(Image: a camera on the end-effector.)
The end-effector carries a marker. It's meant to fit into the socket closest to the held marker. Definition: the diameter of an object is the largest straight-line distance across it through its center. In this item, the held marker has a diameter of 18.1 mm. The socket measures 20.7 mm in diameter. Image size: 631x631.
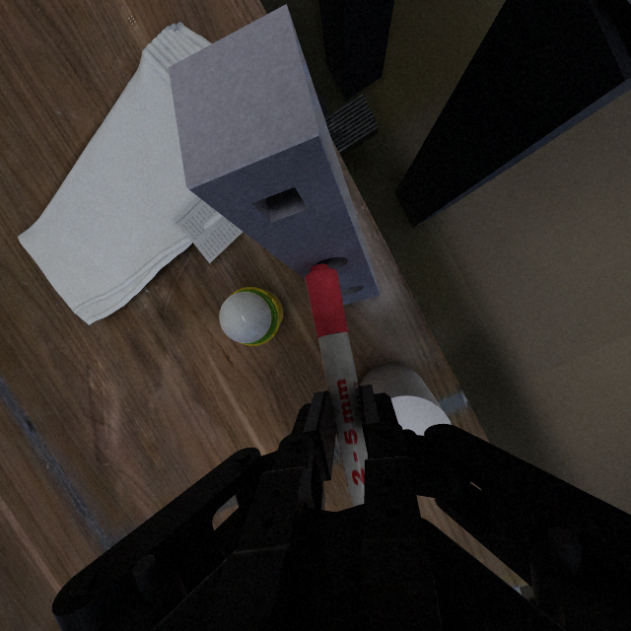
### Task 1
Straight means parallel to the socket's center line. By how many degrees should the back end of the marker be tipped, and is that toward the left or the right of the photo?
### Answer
1.7°, toward the right.
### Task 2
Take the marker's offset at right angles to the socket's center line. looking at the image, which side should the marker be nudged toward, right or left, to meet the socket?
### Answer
right
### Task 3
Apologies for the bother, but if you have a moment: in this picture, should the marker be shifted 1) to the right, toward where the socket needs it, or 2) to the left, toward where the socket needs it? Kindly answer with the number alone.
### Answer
1
